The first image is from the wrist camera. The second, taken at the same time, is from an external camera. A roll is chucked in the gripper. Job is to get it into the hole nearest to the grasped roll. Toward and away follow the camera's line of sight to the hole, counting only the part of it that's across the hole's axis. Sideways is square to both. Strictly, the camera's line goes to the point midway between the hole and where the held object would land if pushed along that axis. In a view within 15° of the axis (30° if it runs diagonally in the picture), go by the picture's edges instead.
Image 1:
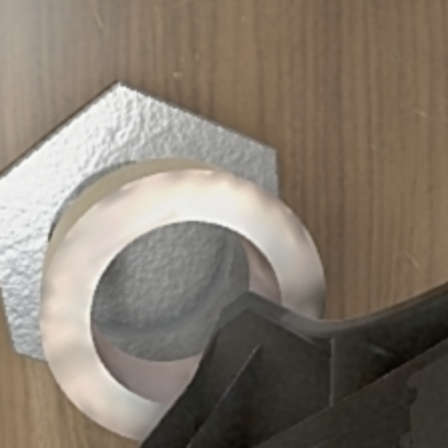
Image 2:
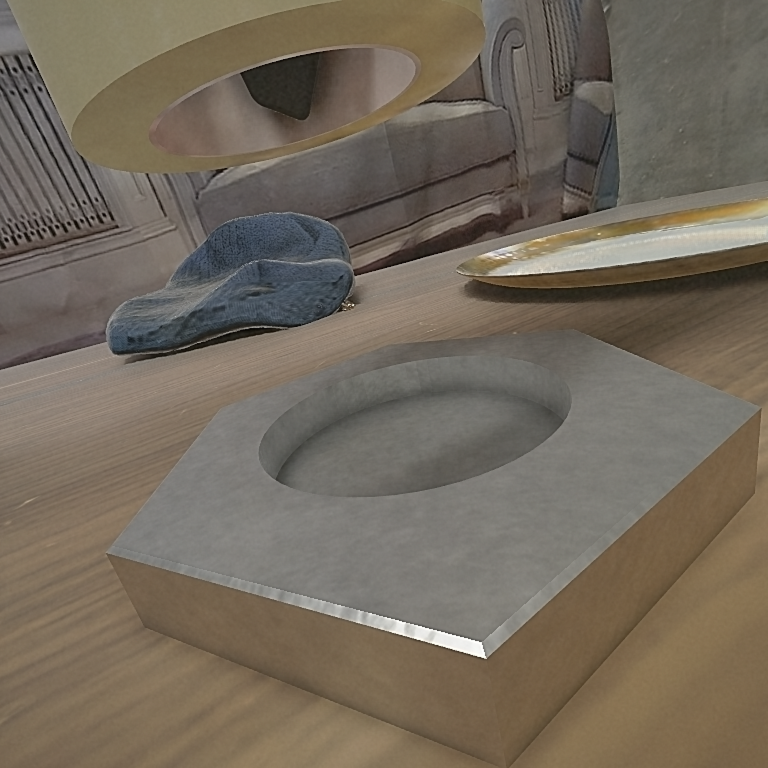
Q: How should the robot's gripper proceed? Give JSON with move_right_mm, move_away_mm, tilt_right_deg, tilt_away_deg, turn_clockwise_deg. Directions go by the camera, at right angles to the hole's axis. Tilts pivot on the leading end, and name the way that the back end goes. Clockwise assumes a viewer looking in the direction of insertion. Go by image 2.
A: {"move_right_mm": 10.1, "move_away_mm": 3.9, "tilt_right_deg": 3, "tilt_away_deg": 0, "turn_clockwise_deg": 0}
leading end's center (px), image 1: [169, 284]
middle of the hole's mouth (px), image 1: [141, 253]
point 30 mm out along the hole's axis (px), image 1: [152, 281]
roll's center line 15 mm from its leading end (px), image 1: [179, 302]
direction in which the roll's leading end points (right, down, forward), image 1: [-0.22, -0.22, 0.95]
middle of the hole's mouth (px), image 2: [408, 406]
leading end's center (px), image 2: [289, 112]
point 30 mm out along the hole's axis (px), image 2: [381, 278]
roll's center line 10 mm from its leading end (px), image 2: [270, 47]
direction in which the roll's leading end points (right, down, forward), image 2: [0.26, 0.91, 0.33]
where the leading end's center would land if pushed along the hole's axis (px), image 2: [367, 422]
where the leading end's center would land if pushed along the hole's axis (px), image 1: [141, 225]

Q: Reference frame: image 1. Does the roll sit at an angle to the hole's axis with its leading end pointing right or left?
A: left

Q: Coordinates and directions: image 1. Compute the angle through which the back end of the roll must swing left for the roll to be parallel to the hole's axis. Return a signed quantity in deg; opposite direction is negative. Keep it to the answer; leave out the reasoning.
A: 2

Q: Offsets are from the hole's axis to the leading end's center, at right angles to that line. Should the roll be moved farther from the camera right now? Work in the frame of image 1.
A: Yes

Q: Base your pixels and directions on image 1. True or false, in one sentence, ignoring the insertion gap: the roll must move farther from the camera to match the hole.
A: True, it must move farther from the camera.

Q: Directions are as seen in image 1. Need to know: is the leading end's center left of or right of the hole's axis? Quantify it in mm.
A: 4 mm right
